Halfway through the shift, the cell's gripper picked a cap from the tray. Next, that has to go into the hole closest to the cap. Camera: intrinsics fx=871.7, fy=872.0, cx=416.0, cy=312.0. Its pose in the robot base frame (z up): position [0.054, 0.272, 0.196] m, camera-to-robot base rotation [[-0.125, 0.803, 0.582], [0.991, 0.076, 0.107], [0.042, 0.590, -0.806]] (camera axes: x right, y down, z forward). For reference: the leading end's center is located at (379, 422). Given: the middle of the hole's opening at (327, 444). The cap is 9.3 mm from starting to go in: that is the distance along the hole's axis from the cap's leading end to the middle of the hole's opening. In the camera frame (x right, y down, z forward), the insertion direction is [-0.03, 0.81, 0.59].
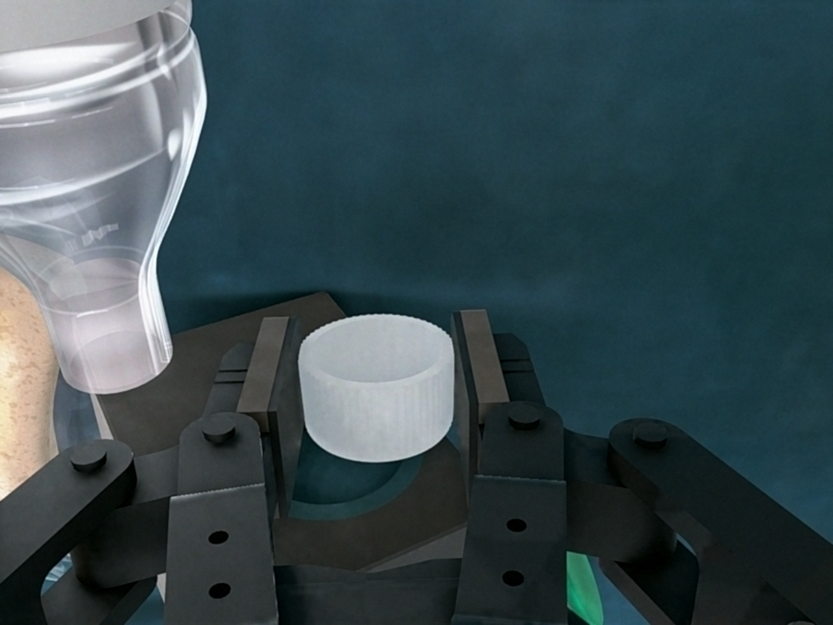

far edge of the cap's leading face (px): (377, 384)
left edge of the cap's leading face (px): (306, 426)
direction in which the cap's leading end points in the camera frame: [0.02, 0.90, 0.44]
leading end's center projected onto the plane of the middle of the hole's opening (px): (379, 453)
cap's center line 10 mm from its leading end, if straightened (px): (379, 385)

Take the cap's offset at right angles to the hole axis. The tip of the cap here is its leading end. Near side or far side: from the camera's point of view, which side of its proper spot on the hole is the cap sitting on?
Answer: Near side

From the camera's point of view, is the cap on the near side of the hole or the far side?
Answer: The near side.

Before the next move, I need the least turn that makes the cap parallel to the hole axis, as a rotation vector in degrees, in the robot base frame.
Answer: [-1, 10, -2]

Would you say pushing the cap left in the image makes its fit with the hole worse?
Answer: No

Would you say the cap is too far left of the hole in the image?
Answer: No

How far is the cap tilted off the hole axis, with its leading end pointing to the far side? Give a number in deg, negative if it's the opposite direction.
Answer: -9.9

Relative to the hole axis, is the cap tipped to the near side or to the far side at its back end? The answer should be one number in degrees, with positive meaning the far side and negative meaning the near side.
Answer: +9.9

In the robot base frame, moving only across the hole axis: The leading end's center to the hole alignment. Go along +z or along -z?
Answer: -z

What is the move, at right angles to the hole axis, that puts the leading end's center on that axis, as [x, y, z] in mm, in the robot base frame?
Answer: [1.1, -11.1, -2.9]

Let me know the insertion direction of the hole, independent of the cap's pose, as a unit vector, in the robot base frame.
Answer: [1.00, 0.10, 0.00]

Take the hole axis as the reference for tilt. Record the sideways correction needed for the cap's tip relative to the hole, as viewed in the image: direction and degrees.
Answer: Left, 1.6°

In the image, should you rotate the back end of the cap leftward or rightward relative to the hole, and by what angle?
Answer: Rightward, 1.6°
